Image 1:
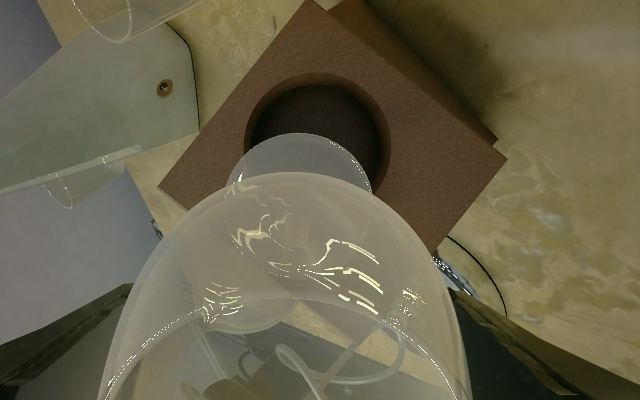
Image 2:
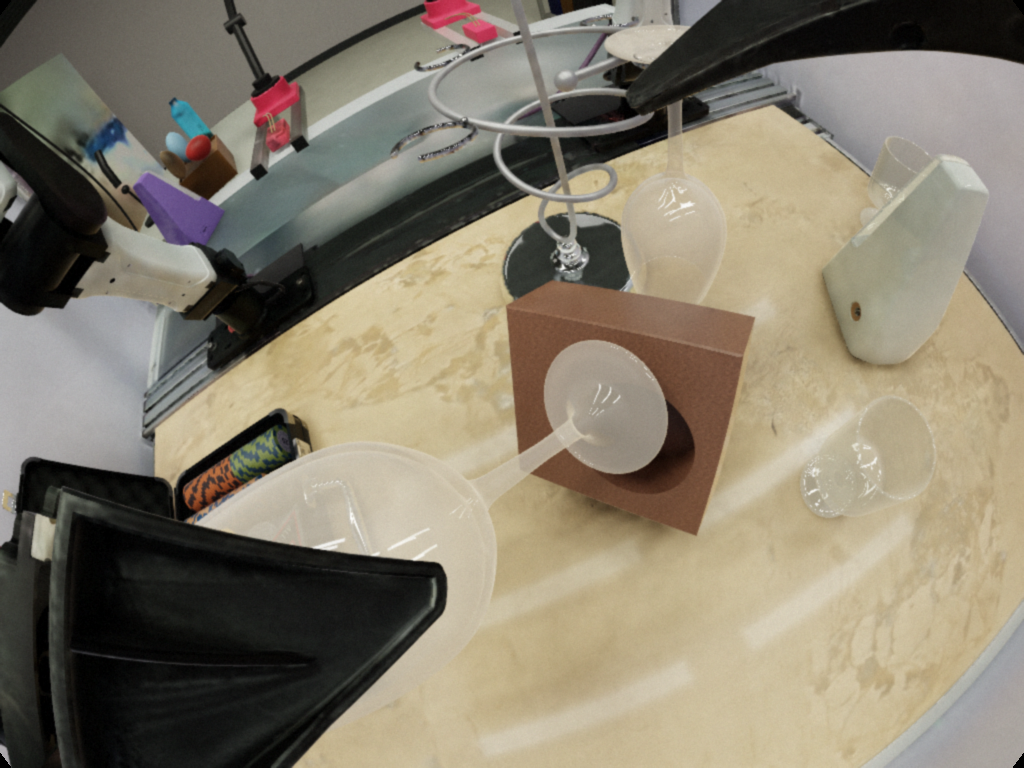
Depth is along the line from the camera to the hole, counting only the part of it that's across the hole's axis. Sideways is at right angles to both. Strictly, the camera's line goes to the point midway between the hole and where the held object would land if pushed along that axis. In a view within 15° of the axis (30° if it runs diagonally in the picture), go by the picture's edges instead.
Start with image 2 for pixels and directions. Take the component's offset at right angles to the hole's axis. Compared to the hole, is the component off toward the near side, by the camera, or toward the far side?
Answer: Toward the near side, 22 mm.

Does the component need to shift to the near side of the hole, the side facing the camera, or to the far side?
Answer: far

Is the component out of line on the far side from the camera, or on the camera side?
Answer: On the camera side, 22 mm.

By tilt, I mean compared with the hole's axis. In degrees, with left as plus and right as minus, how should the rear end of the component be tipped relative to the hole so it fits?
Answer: -9°

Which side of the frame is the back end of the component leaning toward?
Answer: Left

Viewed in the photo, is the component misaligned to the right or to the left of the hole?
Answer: Left

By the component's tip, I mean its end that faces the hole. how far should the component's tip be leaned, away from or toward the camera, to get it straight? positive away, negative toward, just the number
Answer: -5°
